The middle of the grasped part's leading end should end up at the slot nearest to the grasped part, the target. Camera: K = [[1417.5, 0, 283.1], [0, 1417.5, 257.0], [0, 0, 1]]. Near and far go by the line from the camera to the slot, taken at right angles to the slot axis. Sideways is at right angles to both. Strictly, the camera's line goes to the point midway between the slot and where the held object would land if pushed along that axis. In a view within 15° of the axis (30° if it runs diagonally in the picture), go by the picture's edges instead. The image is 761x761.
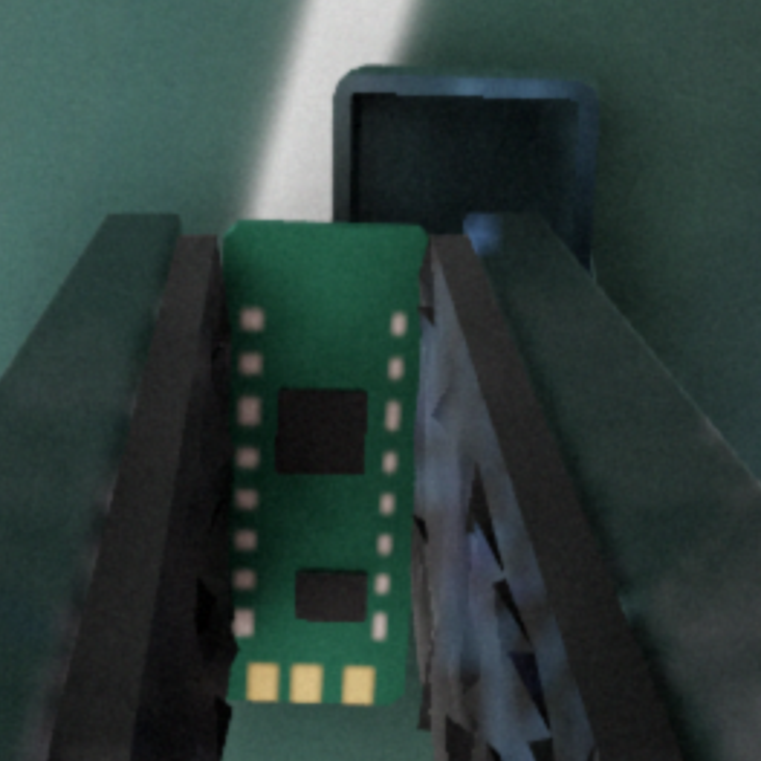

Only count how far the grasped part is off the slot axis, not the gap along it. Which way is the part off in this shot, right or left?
It's off to the left.
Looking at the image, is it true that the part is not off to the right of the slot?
Yes
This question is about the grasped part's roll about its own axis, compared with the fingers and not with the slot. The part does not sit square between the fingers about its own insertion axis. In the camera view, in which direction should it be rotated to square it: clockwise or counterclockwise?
Counterclockwise
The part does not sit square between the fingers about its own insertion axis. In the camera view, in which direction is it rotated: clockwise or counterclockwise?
Clockwise
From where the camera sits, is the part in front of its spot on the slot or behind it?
behind
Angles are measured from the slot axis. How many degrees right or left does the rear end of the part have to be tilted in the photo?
12.7° left.
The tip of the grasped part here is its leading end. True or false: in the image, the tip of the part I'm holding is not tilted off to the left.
False
